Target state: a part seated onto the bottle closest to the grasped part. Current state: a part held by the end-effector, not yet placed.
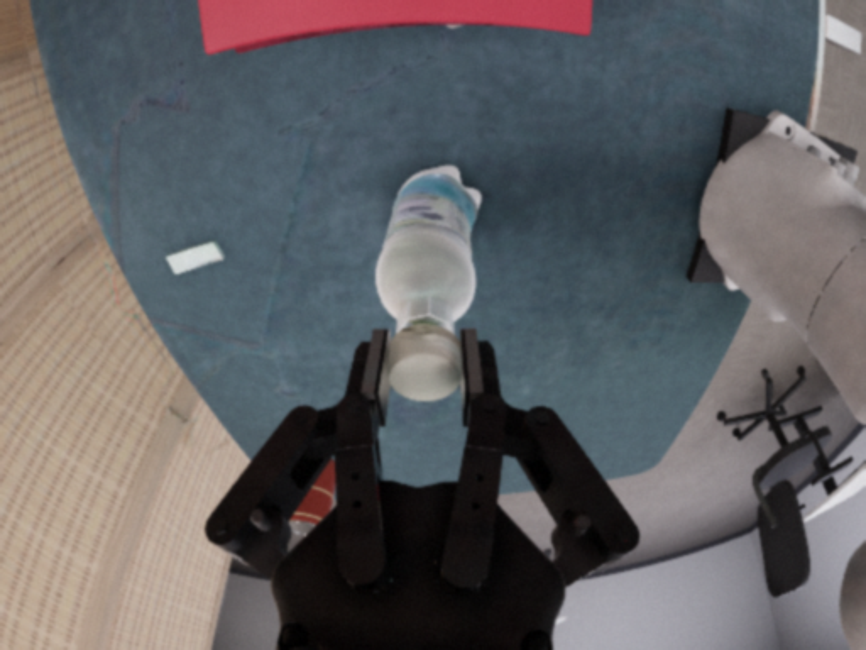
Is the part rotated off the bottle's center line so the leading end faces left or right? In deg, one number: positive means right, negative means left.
0
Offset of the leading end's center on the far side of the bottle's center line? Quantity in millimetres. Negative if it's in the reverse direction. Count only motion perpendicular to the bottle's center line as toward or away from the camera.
2
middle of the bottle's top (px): (425, 335)
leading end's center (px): (425, 350)
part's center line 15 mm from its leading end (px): (424, 376)
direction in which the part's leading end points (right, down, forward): [0.02, -0.66, 0.75]
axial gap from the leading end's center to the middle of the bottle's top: 8 mm
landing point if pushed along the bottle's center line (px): (426, 338)
